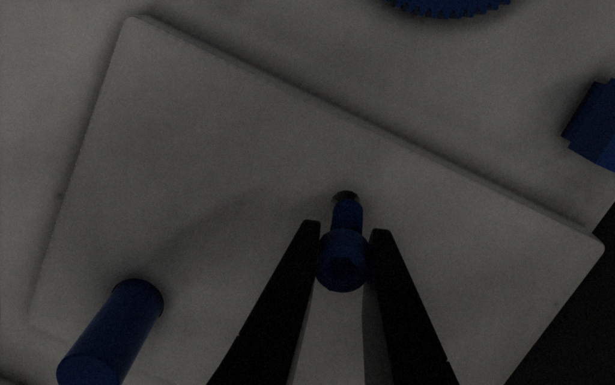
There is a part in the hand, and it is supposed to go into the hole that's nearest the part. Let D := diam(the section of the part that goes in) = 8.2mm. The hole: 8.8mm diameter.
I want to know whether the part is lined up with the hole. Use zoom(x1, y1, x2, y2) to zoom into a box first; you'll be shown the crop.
zoom(270, 140, 410, 280)
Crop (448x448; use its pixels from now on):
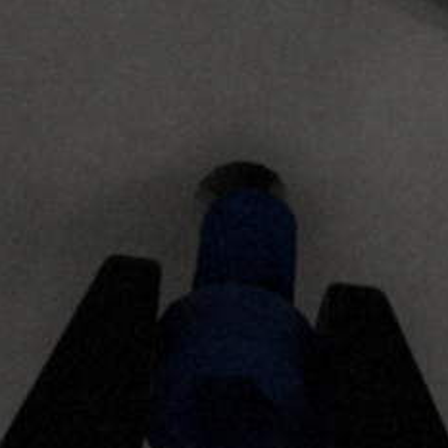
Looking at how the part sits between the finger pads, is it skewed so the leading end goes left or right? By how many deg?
4° right
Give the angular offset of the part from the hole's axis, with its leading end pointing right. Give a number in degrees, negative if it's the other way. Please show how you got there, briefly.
Leading end at (249, 227)
20 mm back along its center line: (236, 349)
If it were straight, that would be at (260, 328)
The difference has a component of 26.0 px left
At about 13.51 px/mm, that's 26.0 / 13.51 = 1.9 mm
Its rear end leans asin(1.9 / 20) = 5° that way, so its leading end points right
So: 5
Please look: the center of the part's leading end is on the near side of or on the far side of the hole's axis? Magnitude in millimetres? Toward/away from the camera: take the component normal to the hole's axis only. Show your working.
Leading end at (249, 227), hole at (242, 209)
Gap along the axis ≈ 9.0 mm
Pushed straight in, it lands at (245, 190)
Its miss has a component of 18.1 px to the near side
Scale that way ≈ 10.35 px/mm
Offset = 18.1 / 10.35 = 1.7 mm
So: 1.7 mm to the near side
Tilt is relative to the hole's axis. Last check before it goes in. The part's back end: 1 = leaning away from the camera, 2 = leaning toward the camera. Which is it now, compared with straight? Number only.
1
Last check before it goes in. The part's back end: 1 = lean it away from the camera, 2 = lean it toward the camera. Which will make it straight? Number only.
2
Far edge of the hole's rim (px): (246, 254)
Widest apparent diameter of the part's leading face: 96 px
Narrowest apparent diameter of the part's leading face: 85 px
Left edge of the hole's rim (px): (193, 213)
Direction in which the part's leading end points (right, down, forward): [0.12, -0.42, 0.90]
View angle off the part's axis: 27°
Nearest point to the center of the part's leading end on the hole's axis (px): (245, 247)
